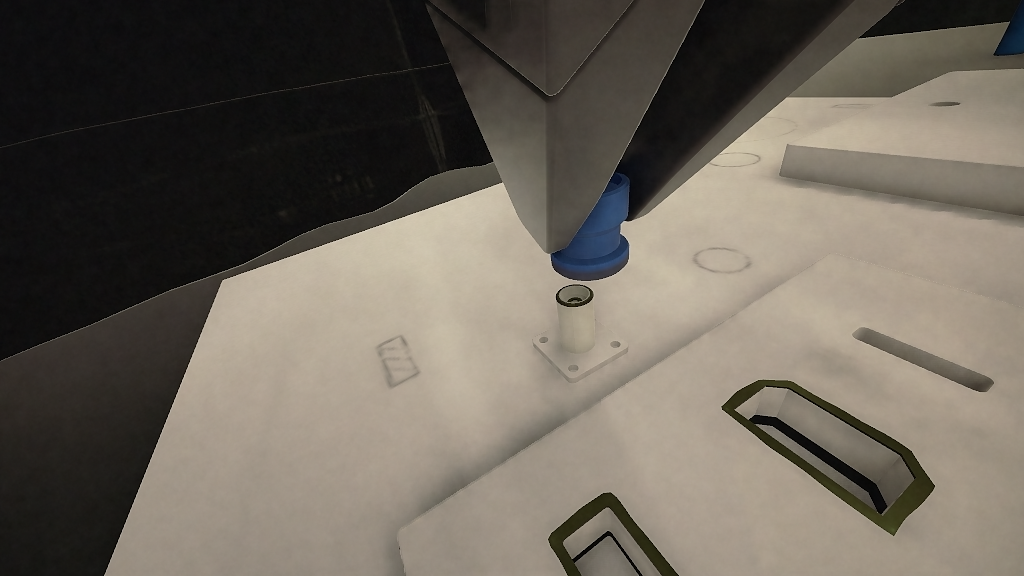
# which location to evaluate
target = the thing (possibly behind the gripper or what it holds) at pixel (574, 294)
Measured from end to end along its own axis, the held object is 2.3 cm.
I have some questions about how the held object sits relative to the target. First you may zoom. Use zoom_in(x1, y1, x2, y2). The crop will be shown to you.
zoom_in(480, 200, 660, 380)
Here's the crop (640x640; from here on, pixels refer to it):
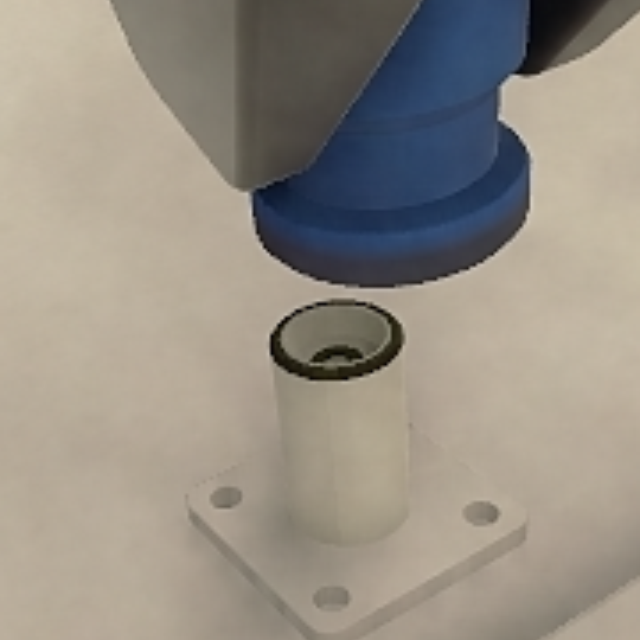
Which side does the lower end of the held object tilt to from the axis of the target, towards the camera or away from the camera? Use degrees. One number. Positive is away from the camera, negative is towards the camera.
0.5
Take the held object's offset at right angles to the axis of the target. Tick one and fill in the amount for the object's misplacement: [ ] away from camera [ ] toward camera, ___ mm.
Toward camera, 6.3 mm
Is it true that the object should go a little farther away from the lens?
Yes
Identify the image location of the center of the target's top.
(334, 334)
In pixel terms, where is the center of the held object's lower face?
(389, 217)
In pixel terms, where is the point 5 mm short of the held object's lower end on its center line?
(385, 135)
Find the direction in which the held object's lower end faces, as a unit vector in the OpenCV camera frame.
[0.16, 0.81, 0.57]
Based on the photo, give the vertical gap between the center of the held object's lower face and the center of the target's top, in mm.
12.2 mm
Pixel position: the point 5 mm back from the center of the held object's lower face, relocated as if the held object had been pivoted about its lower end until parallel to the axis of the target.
(384, 134)
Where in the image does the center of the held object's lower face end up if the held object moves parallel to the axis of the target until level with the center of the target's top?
(399, 393)
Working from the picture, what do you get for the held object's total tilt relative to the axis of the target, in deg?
0.9°
